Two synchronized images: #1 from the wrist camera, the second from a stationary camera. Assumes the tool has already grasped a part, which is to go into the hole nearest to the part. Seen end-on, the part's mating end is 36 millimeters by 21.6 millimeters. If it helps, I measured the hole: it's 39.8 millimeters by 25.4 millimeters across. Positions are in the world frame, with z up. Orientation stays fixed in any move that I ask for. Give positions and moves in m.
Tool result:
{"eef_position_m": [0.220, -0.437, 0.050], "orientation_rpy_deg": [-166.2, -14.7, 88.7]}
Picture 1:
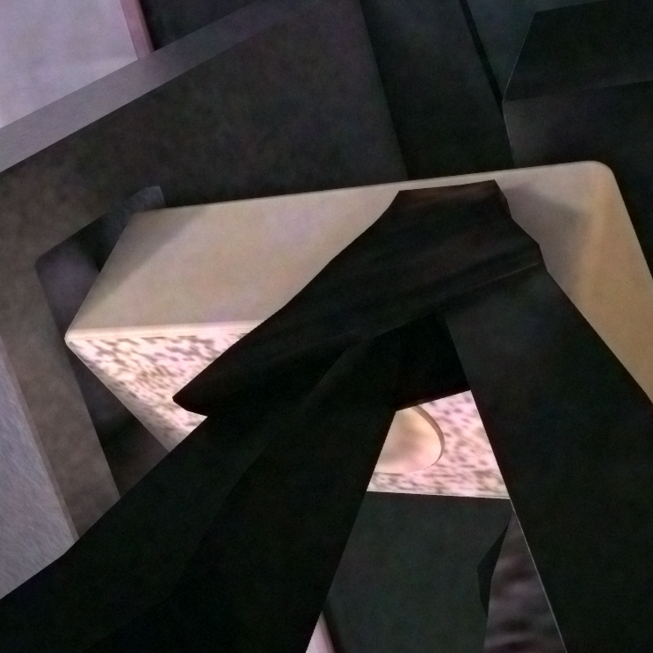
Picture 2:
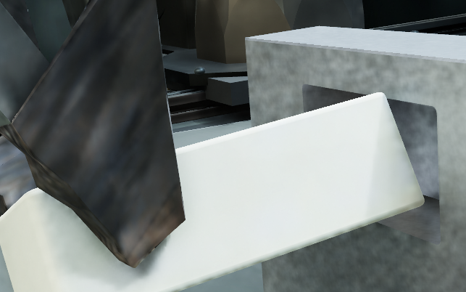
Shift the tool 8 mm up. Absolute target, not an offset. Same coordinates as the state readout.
[0.220, -0.437, 0.058]
